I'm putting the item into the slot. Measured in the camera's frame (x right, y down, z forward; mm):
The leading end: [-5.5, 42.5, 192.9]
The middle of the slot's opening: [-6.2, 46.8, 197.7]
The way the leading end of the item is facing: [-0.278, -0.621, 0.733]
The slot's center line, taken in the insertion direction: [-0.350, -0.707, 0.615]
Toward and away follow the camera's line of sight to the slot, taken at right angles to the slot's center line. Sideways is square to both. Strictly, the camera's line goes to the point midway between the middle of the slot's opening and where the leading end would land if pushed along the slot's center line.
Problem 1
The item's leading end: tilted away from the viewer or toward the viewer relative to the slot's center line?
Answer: away
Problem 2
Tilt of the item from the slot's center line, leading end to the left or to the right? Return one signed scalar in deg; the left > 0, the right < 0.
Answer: -3
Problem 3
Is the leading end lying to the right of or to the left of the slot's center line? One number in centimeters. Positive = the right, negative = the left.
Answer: 0.17
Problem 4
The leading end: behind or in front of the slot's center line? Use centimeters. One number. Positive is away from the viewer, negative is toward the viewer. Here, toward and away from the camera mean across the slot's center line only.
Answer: -0.63
